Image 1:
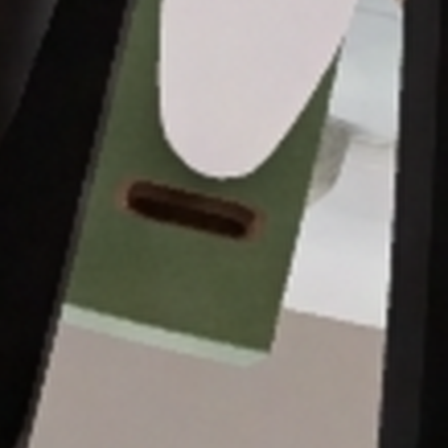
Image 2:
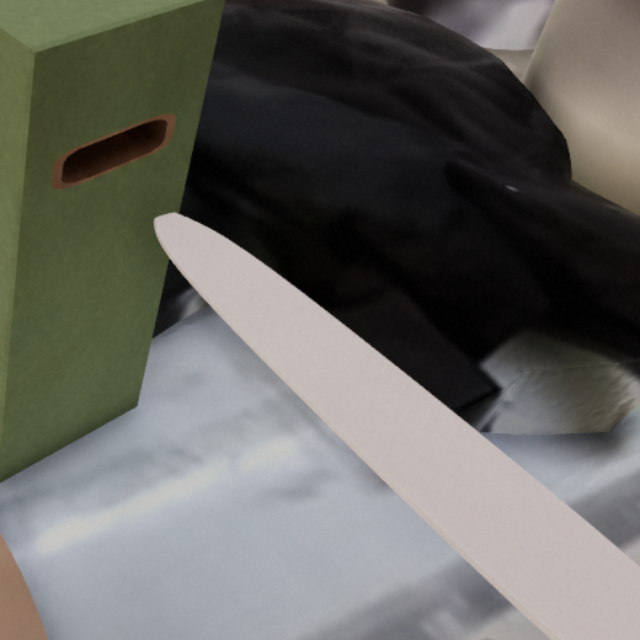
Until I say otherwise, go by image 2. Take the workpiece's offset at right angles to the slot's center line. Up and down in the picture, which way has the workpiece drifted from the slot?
Down
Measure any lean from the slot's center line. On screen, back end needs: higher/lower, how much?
Higher, 4°
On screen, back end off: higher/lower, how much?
Lower, 4°
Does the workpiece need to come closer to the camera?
Yes.
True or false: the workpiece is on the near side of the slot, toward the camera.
False
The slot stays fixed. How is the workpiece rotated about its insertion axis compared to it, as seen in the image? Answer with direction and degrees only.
clockwise 12 degrees
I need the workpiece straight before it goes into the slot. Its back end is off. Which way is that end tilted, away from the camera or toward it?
Away from the camera.
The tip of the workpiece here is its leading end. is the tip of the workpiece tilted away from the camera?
no
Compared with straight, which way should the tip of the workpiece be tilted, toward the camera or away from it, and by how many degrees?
Away from the camera, 5°
